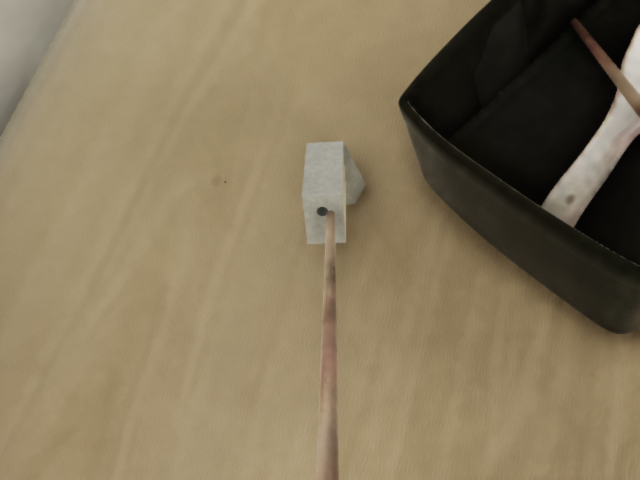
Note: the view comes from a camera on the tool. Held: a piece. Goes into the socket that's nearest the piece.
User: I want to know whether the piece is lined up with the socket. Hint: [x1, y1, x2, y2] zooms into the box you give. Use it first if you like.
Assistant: [290, 180, 390, 280]
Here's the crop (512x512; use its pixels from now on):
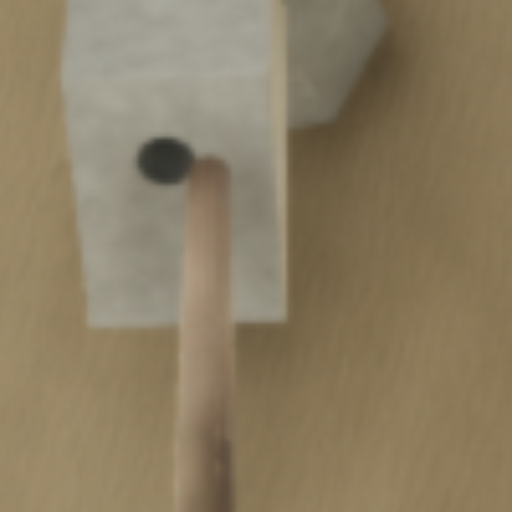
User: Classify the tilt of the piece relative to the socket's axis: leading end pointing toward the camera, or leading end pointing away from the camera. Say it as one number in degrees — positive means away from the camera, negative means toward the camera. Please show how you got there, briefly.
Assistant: Leading end at (209, 170)
30 mm back along its center line: (206, 356)
If it were straight, that would be at (202, 393)
The difference has a component of 35.2 px toward the camera
At about 9.08 px/mm, that's 35.2 / 9.08 = 3.9 mm
Its tail end leans asin(3.9 / 30) = 7° that way, so its leading end points away from the camera
Answer: 7
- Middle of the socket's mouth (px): (166, 161)
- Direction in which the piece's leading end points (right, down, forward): [0.02, -0.54, 0.84]
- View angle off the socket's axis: 38 degrees
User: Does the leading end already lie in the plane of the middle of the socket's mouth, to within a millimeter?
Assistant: Yes
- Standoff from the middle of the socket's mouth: 0.5 mm
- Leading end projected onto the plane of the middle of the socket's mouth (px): (209, 166)
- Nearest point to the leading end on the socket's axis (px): (166, 165)
